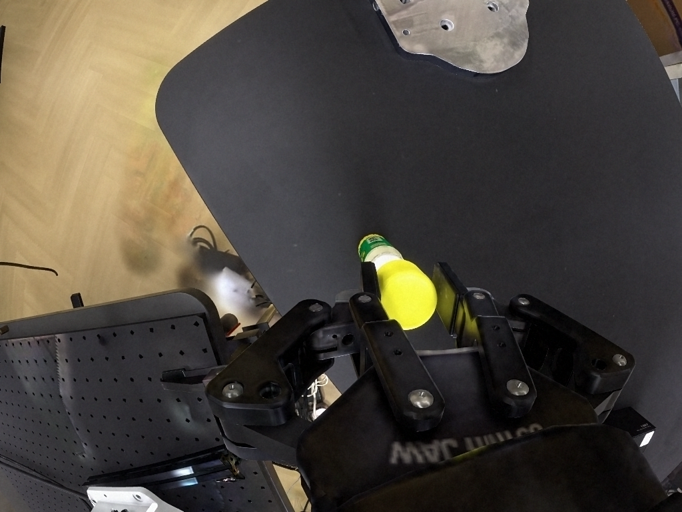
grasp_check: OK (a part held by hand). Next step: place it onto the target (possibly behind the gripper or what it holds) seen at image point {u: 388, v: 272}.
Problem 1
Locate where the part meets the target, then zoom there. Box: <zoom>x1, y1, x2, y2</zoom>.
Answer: <zoom>340, 230, 440, 330</zoom>
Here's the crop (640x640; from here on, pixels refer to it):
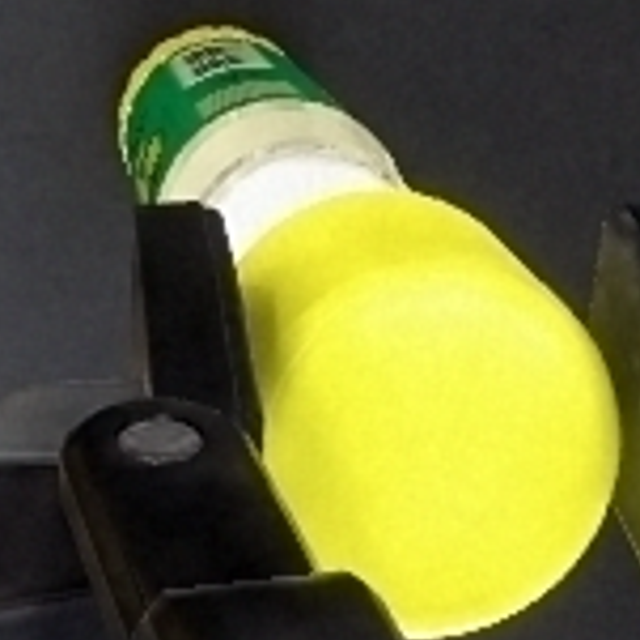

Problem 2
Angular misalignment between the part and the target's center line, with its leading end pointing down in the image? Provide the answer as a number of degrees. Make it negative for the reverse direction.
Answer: -0.7

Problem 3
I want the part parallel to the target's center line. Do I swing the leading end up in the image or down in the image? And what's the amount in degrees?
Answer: 0.7 deg down

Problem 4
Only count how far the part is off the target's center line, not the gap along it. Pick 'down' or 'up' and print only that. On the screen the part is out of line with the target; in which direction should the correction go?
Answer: up

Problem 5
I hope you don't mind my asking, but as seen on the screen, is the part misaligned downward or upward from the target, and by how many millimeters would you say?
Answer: Downward, 1.2 mm
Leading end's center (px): x=373, y=359
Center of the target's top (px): x=312, y=274
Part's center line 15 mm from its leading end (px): x=402, y=407
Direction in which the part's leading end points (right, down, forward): [0.01, -0.17, 0.98]
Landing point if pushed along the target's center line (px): x=325, y=285
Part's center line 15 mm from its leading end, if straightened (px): x=402, y=405
